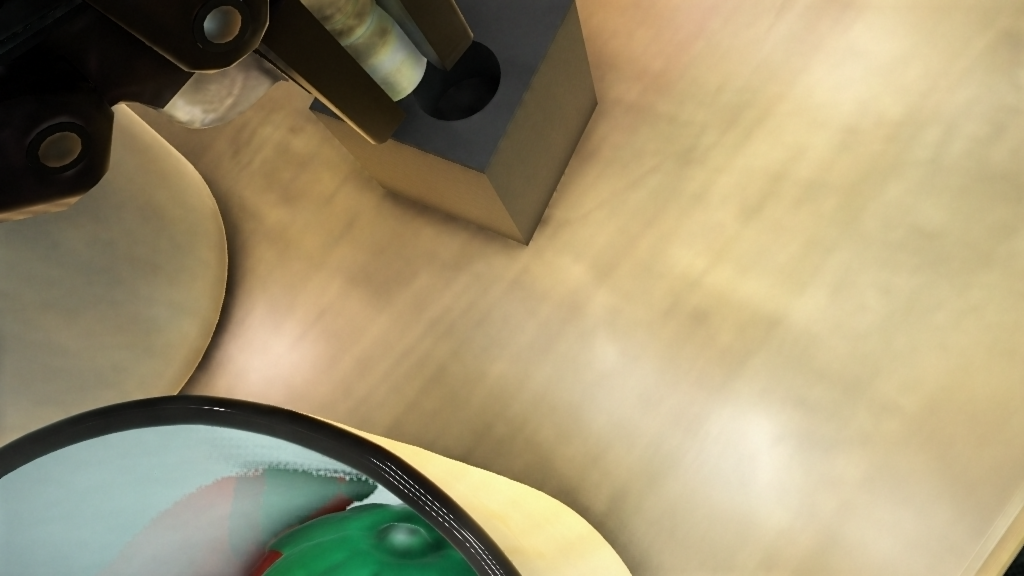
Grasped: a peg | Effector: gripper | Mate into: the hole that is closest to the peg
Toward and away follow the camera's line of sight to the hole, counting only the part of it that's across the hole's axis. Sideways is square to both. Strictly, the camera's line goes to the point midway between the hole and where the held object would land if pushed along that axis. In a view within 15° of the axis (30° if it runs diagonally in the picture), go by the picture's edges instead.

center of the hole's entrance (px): (456, 79)
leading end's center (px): (391, 68)
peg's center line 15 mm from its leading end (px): (343, 15)
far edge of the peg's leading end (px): (374, 39)
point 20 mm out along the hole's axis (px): (417, 7)
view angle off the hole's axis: 35.9°
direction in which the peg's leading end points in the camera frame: [0.32, 0.25, 0.92]
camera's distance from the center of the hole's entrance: 13.8 cm
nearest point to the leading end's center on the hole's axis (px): (438, 46)
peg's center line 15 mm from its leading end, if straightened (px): (353, 10)
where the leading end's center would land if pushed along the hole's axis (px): (411, 99)
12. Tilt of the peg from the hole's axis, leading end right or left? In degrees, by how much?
right, 6.1°
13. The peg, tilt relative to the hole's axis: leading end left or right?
right
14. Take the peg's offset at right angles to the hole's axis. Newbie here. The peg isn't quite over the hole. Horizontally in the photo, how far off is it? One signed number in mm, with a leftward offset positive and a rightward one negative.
+8 mm
